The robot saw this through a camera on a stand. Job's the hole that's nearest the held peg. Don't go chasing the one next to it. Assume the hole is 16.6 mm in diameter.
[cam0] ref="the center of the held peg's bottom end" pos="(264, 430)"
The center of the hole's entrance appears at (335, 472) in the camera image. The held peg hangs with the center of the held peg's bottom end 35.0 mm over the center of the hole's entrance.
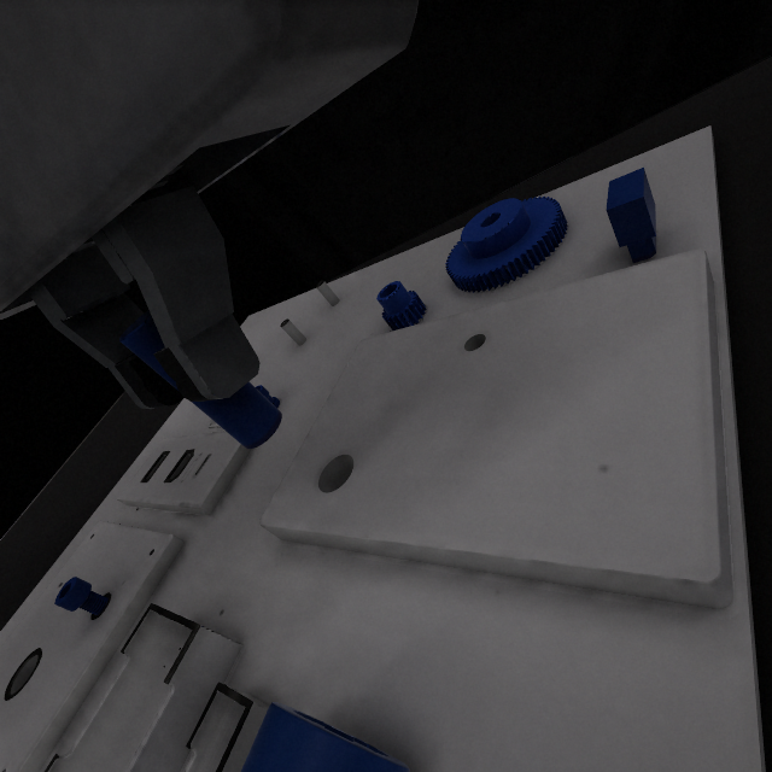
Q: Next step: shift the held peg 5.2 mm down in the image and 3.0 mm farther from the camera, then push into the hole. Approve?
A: Not yet. That move goes the wrong way. Shift the held peg 5.2 mm up in the image and 3.0 mm farther from the camera. Then push it straight in.
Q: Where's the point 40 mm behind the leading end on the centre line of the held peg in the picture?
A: (169, 344)
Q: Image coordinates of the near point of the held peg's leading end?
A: (271, 437)
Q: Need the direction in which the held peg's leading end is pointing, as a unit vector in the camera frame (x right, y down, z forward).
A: [0.54, 0.67, 0.51]
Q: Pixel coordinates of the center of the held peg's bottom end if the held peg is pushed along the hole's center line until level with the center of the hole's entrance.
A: (329, 486)
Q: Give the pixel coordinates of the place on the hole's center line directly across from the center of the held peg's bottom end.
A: (271, 416)
